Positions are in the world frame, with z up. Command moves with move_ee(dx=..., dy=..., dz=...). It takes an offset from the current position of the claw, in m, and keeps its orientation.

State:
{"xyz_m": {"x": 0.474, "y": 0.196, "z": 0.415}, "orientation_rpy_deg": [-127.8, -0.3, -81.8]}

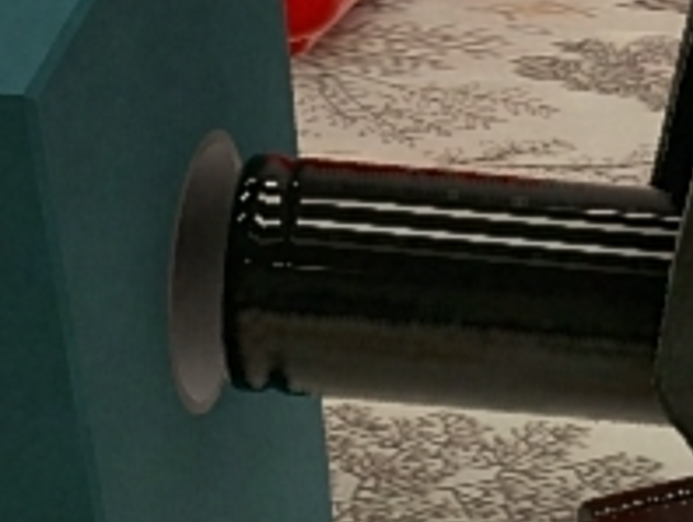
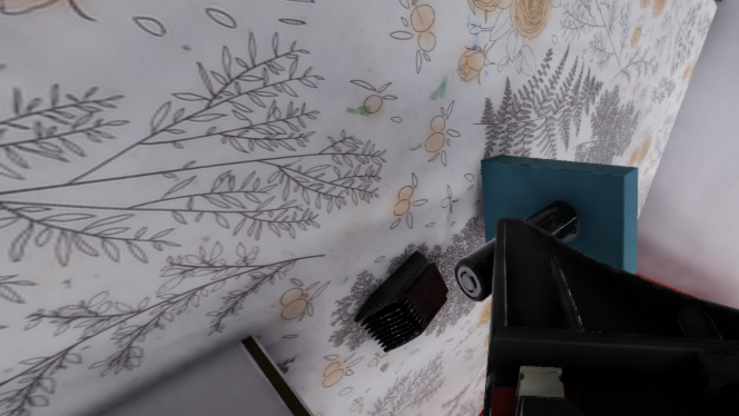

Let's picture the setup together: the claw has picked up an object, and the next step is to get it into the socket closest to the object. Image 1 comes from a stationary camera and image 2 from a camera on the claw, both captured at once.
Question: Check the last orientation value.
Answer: [-127.8, -0.3, -81.8]

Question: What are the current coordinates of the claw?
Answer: {"x": 0.474, "y": 0.196, "z": 0.415}
